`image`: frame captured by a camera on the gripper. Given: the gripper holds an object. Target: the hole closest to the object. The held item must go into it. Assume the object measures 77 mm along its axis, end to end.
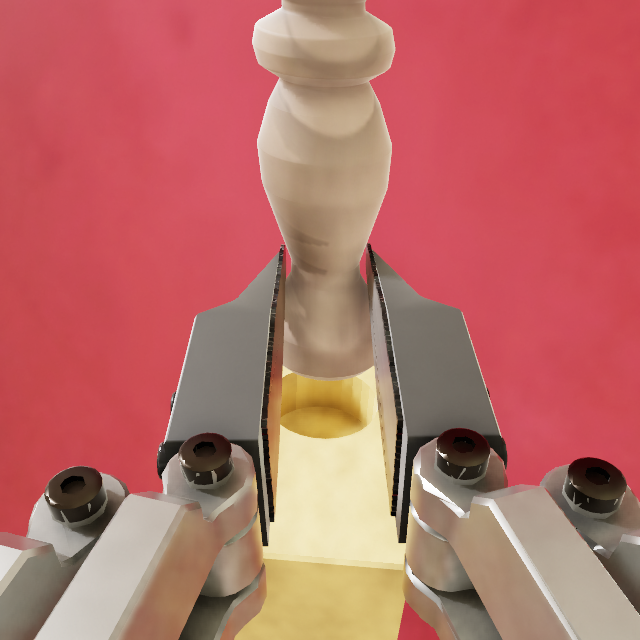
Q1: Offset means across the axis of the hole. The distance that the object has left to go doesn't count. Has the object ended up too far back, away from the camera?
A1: No

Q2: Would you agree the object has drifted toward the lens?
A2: Yes

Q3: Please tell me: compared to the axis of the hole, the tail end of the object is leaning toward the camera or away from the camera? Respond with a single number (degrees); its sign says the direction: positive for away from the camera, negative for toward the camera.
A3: 2

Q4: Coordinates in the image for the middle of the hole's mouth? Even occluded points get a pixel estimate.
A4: (322, 401)

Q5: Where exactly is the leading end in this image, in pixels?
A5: (325, 352)

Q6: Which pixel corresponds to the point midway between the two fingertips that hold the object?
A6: (325, 252)

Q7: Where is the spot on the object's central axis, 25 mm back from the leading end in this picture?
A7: (331, 244)

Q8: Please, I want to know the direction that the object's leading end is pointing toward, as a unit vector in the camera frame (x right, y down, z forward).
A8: [-0.03, 0.82, 0.57]

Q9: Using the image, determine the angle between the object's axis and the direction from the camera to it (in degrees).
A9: 53°

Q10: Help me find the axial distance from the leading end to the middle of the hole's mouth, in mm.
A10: 22 mm

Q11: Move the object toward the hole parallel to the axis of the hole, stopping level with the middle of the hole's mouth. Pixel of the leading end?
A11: (321, 429)

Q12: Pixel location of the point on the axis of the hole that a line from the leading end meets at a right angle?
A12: (326, 325)
